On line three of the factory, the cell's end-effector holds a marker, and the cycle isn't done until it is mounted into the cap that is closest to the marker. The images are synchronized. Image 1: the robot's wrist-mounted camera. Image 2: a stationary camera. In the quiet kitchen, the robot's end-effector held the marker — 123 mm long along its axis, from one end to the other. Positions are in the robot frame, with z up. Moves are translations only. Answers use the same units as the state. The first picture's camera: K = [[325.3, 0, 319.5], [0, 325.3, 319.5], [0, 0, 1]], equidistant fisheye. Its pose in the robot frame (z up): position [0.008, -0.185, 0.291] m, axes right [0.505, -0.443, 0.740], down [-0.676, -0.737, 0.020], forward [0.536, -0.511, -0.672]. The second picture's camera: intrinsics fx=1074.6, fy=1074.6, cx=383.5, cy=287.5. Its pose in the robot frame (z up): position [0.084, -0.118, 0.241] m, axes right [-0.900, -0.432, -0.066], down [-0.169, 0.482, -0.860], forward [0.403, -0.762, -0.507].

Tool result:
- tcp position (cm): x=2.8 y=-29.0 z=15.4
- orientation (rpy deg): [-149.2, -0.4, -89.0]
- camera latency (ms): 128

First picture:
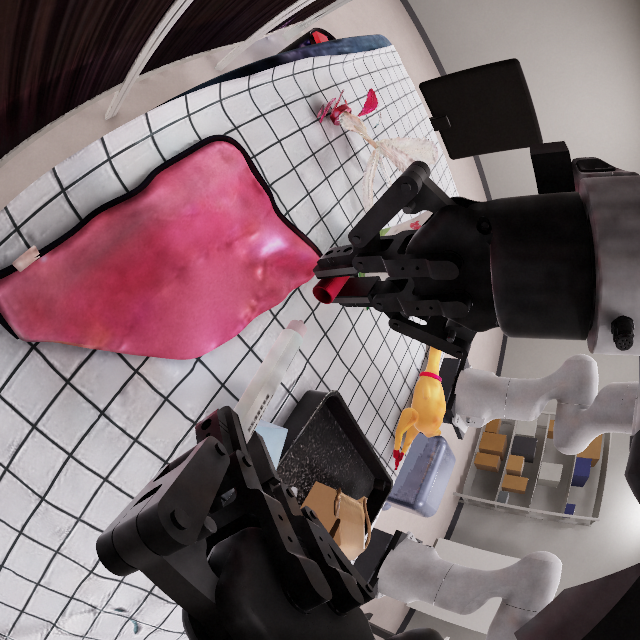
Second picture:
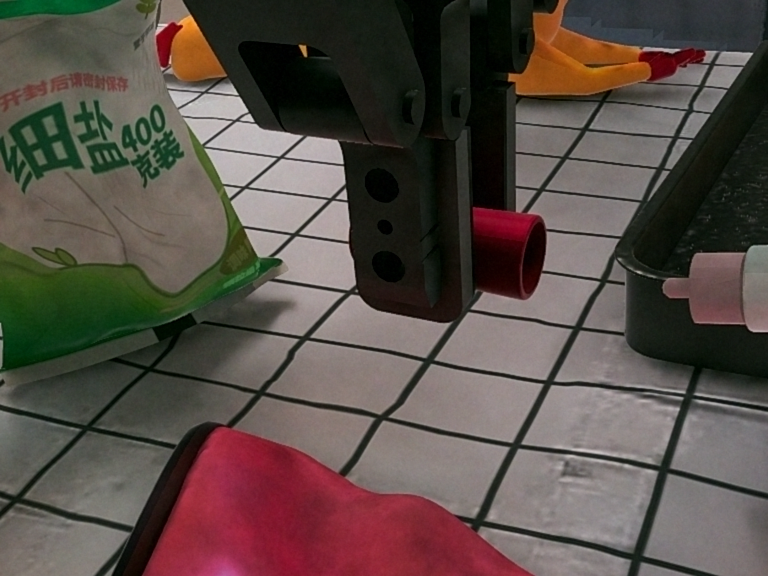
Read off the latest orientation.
[-149.2, -0.4, -89.0]

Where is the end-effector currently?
x=2.8 y=-29.0 z=15.4

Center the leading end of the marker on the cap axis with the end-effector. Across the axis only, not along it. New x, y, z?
x=2.8 y=-28.9 z=15.6

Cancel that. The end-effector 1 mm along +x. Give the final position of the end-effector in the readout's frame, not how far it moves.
x=2.9 y=-29.0 z=15.4
